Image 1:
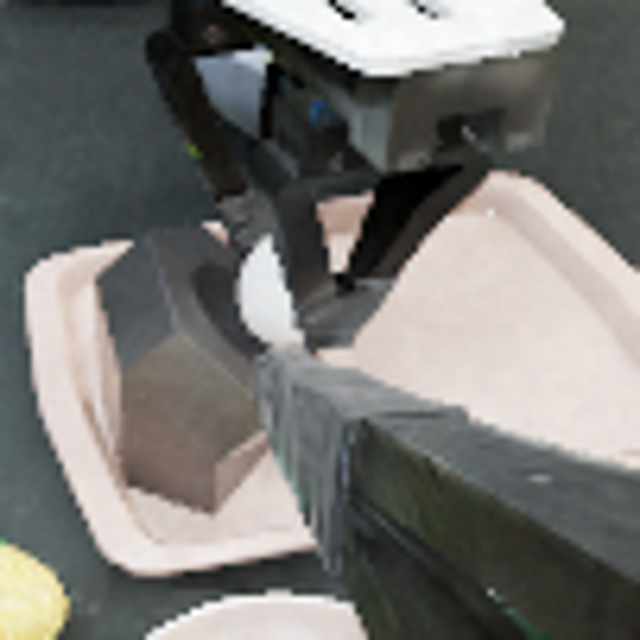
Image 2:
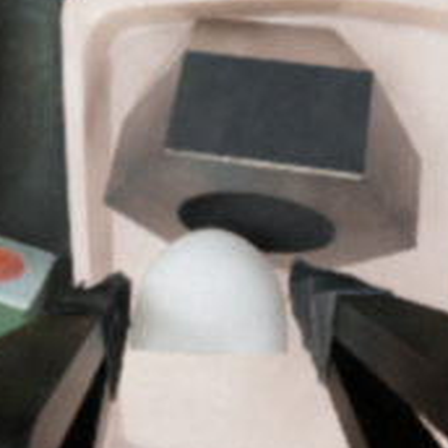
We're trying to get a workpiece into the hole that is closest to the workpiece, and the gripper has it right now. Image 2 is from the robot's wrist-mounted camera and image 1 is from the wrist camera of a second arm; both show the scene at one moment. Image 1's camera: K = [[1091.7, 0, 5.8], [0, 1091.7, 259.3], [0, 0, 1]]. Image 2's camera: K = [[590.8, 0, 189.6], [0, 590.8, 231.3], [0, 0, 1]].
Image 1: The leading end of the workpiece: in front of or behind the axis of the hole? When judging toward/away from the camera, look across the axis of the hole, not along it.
in front

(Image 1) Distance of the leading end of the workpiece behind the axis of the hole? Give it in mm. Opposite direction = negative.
-10

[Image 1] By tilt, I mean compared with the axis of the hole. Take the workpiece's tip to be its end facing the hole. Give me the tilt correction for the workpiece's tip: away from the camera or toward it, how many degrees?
Away from the camera, 12°

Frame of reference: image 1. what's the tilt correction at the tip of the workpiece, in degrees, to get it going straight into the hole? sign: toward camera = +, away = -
-12°
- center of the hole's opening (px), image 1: (239, 314)
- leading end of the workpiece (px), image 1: (250, 328)
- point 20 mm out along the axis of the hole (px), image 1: (286, 277)
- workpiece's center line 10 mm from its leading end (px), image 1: (276, 308)
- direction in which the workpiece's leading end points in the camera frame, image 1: [-0.71, 0.62, 0.33]
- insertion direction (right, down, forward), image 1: [-0.61, 0.60, 0.52]
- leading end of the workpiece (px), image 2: (211, 229)
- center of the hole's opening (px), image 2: (254, 226)
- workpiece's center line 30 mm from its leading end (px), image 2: (208, 351)
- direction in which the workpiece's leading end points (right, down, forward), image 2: [0.03, -0.98, 0.18]
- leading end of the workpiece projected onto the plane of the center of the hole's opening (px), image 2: (214, 214)
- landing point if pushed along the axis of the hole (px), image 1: (240, 335)
